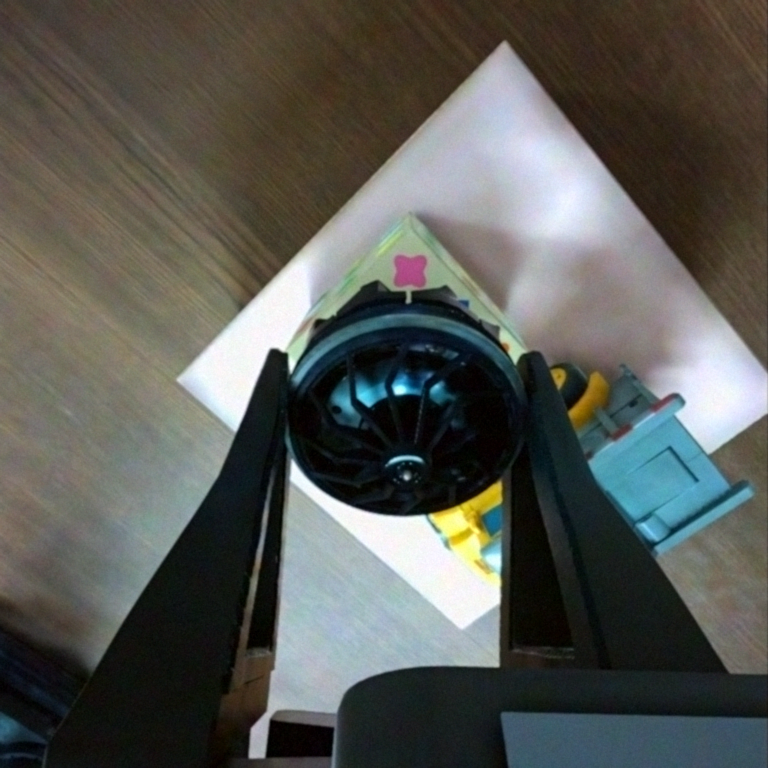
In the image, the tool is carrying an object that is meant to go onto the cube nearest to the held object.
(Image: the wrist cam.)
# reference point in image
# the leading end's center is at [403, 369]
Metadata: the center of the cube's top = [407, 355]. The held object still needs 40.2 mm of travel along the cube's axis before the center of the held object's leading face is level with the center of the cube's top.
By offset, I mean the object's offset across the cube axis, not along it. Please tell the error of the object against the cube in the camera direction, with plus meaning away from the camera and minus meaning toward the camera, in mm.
-9.6 mm
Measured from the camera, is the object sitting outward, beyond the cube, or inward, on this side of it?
Inward
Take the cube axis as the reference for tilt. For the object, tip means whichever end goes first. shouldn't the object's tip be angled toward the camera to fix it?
no
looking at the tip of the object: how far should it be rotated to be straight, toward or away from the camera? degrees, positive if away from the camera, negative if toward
+13°
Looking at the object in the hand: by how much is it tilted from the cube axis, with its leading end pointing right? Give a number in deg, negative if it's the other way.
-1
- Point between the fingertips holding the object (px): [402, 362]
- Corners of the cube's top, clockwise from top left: [281, 353], [411, 225], [534, 358], [404, 467]
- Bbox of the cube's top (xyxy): [281, 225, 534, 467]
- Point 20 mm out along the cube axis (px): [408, 377]
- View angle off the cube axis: 18°
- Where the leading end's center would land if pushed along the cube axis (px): [403, 326]
